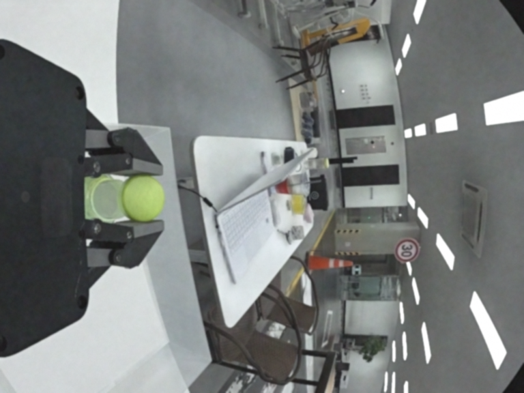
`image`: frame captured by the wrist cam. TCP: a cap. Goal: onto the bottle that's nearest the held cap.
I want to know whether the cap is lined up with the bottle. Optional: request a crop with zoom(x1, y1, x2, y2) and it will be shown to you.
zoom(60, 160, 160, 260)
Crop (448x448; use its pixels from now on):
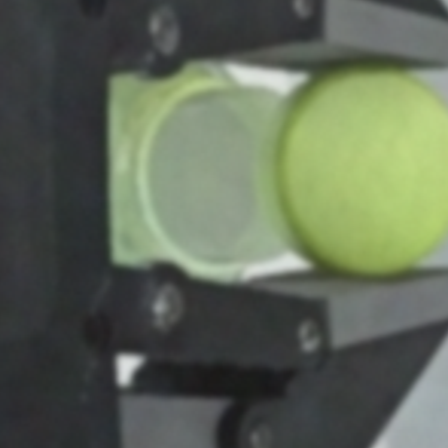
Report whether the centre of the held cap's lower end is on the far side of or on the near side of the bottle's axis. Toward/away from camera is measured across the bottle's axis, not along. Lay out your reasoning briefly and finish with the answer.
Leading end at [350, 171], bottle at [255, 174]
Gap along the axis ≈ 8.0 mm
Pushed straight on, it lands at [318, 172]
Its miss has a component of 62.7 px to the far side
Scale that way ≈ 5.25 px/mm
Offset = 62.7 / 5.25 = 11.9 mm
Answer: far side
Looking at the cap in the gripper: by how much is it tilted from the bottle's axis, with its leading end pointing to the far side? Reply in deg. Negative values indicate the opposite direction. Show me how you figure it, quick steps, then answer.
If it were straight, the cap would be seen about 39° from end-on
It's seen about 18° from end-on
Its tail end leans 39 - 18 = 21° to the near side, so its leading end points to the far side
Answer: 21
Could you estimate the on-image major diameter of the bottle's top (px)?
177
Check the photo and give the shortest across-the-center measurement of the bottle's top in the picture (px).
141
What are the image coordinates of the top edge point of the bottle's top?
[251, 84]
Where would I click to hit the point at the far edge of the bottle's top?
[323, 170]
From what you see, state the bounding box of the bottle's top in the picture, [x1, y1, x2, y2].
[182, 86, 323, 263]
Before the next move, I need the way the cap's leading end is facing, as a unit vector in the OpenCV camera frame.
[-0.72, 0.02, 0.70]
